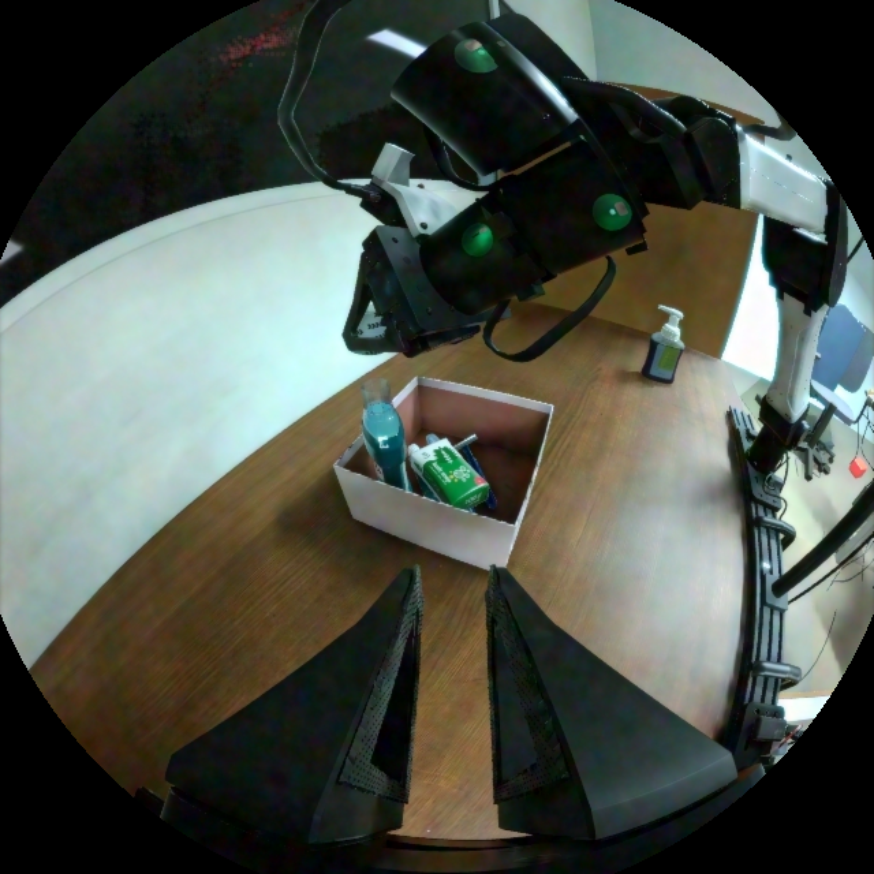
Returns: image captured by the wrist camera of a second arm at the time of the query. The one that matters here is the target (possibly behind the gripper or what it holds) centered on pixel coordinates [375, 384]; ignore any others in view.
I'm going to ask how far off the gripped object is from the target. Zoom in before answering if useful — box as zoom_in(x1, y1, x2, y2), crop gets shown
zoom_in(310, 280, 460, 430)
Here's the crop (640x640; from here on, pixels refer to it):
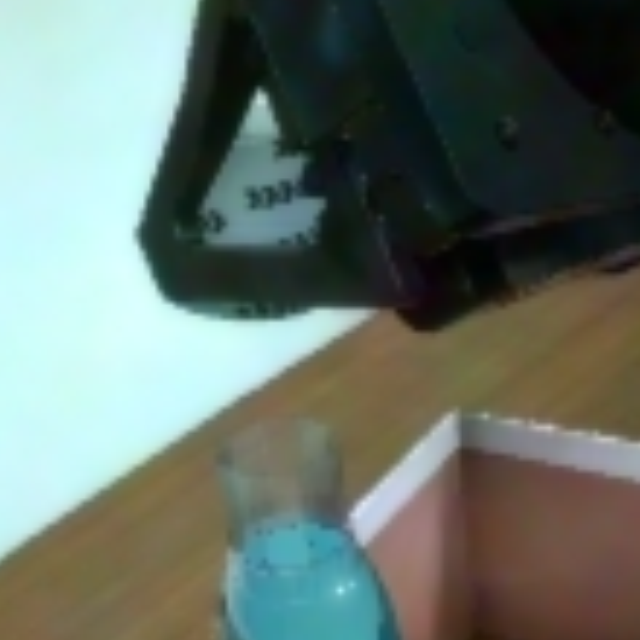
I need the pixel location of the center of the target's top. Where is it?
[276, 444]
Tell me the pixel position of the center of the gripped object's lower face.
[245, 294]
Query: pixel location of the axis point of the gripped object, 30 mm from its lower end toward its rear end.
[253, 139]
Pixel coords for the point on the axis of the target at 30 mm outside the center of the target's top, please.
[255, 315]
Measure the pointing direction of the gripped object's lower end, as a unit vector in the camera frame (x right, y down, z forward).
[-0.13, 0.83, 0.54]
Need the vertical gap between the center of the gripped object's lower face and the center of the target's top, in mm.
39.0 mm
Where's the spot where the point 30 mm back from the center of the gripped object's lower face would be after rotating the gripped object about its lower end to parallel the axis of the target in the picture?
[222, 146]
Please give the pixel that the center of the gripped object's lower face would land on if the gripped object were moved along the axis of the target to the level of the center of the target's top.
[274, 468]
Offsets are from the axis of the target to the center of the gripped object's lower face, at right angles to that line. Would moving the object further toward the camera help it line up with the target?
No
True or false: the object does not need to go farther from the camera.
False
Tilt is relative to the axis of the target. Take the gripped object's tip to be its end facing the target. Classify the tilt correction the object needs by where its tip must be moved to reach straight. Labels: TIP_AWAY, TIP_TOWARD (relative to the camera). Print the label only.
TIP_AWAY
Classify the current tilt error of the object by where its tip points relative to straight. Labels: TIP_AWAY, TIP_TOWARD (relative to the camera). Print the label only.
TIP_TOWARD
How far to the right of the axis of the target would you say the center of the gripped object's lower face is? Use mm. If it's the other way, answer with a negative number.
-1.4
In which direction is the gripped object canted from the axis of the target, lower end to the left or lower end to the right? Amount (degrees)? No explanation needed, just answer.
left, 10.9°
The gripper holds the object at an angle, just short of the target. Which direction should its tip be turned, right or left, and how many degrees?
Right, 10.9 degrees
